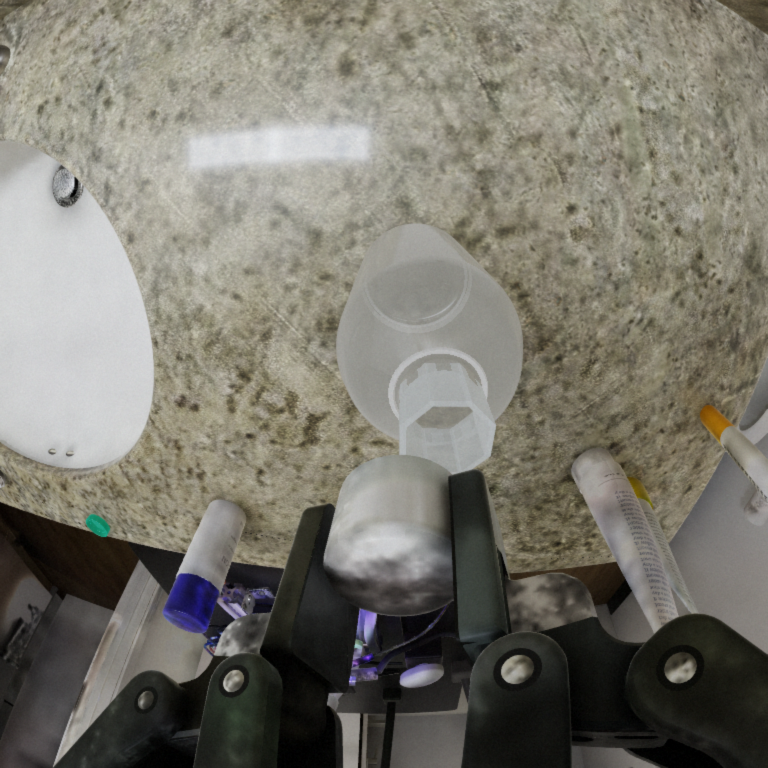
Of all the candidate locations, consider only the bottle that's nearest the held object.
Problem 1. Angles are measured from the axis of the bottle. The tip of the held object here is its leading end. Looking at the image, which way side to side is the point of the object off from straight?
Right
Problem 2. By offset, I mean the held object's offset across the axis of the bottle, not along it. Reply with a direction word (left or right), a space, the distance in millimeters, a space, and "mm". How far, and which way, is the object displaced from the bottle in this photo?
left 11.9 mm
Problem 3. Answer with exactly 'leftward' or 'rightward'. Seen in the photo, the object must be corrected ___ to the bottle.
rightward
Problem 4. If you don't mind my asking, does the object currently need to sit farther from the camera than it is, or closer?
closer
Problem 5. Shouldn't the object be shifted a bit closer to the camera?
Yes
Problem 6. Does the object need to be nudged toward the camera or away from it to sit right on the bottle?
Toward it
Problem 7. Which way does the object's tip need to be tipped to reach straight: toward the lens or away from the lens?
Toward the lens, by 4°.
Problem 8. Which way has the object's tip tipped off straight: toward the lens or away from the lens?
Away from the lens, by 4°.
